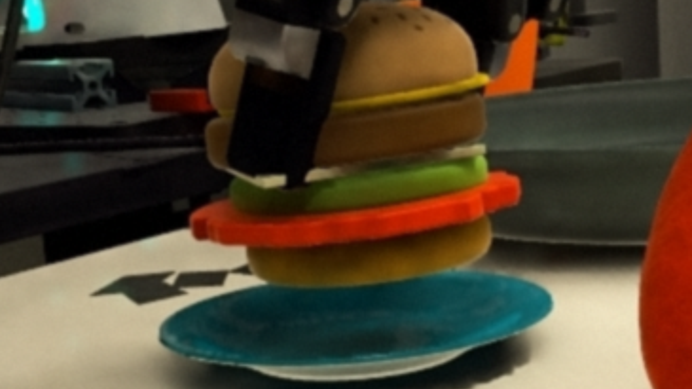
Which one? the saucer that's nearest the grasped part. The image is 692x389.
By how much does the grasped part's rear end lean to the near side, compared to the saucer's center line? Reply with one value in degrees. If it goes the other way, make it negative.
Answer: -1

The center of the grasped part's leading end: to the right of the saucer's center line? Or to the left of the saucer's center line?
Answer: Right

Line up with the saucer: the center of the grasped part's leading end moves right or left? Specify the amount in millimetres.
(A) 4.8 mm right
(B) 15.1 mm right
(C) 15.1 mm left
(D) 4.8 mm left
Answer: D

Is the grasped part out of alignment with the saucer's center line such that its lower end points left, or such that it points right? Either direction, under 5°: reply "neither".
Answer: neither
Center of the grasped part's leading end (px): [370, 266]
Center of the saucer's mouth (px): [354, 311]
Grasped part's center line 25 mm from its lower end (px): [360, 167]
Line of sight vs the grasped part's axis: 80°
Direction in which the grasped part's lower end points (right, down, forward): [0.10, 0.98, 0.16]

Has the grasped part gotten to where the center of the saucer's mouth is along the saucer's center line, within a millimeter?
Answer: No
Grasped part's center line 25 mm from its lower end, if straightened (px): [362, 167]
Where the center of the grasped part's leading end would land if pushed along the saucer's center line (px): [373, 308]
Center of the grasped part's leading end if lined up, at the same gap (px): [351, 269]
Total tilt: 2°
